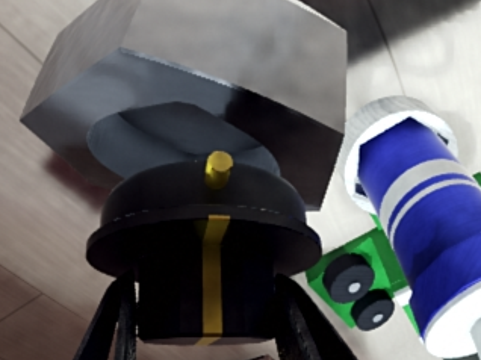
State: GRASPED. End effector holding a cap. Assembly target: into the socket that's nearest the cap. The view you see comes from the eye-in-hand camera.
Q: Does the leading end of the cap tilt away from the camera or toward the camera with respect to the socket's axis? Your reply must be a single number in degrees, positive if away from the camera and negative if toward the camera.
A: 6
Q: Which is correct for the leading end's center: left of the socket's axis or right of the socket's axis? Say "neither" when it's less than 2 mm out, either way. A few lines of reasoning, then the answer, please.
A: Leading end at (203, 208), socket at (181, 163)
Gap along the axis ≈ 23.1 mm
Pushed straight in, it lands at (215, 151)
Its miss has a component of 29.9 px right
Scale that way ≈ 2.6 px/mm
Offset = 29.9 / 2.6 = 11.5 mm
=> Right
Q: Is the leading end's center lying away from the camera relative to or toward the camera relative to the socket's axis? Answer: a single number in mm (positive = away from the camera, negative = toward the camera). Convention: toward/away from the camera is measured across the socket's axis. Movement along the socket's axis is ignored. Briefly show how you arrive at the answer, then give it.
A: Leading end at (203, 208), socket at (181, 163)
Gap along the axis ≈ 23.1 mm
Pushed straight in, it lands at (215, 151)
Its miss has a component of 18.8 px toward the camera
Scale that way ≈ 1.1 px/mm
Offset = 18.8 / 1.1 = 17.1 mm
=> -17.1
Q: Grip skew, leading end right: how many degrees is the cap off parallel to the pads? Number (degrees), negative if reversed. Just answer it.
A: 1
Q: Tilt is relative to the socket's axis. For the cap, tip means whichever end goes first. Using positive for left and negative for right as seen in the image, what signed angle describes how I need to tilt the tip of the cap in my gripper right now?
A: -11°
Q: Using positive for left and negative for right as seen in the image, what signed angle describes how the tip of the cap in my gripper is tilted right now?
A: 11°
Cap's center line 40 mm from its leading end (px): (205, 323)
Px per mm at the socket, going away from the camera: 1.0
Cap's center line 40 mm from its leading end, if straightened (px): (180, 321)
